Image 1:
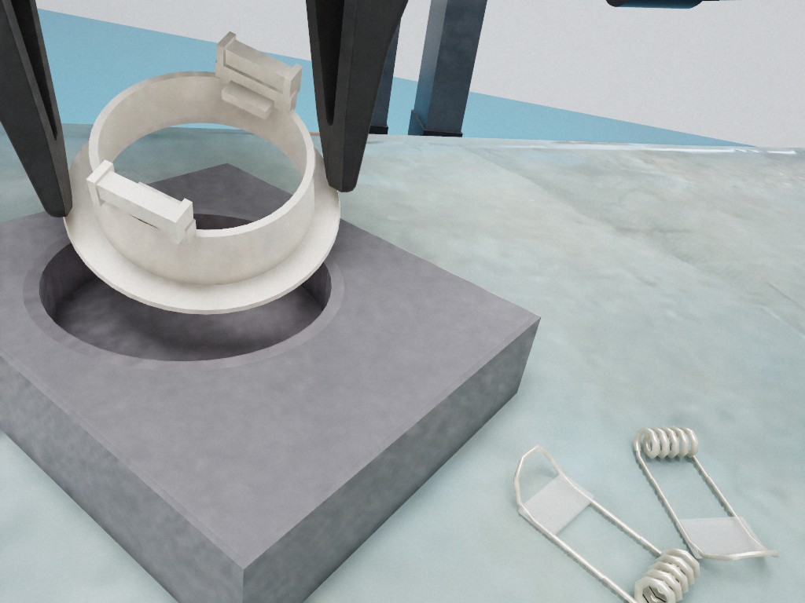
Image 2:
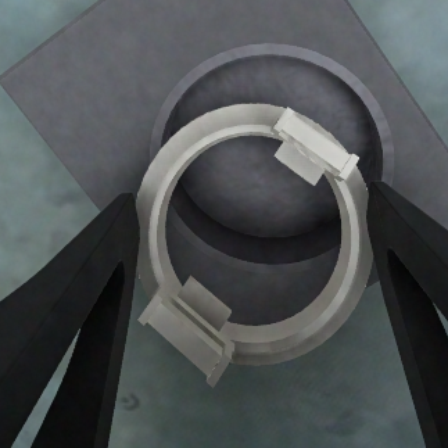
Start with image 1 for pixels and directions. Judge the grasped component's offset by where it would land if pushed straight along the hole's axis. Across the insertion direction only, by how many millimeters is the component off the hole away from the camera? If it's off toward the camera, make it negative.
+9.8 mm
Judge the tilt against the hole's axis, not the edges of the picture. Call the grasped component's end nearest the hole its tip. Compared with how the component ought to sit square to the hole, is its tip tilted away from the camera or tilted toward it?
Away from the camera
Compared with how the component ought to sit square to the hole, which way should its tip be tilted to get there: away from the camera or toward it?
Toward it
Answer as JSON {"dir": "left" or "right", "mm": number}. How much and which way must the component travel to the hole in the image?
{"dir": "left", "mm": 3.5}
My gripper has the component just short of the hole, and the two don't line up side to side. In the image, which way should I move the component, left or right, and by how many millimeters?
Left, 3.5 mm
